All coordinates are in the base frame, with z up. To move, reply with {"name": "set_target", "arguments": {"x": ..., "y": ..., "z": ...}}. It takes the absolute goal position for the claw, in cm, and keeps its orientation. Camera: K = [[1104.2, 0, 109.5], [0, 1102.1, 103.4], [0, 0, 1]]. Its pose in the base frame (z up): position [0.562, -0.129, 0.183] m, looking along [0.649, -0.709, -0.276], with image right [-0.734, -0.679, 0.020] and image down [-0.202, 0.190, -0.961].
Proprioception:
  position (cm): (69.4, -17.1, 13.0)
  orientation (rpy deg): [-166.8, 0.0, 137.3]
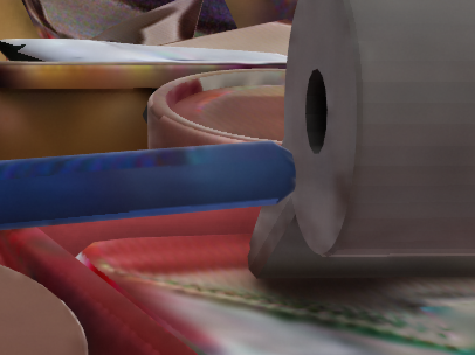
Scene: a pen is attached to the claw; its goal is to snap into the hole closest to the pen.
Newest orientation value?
[-166.8, 0.0, 137.3]
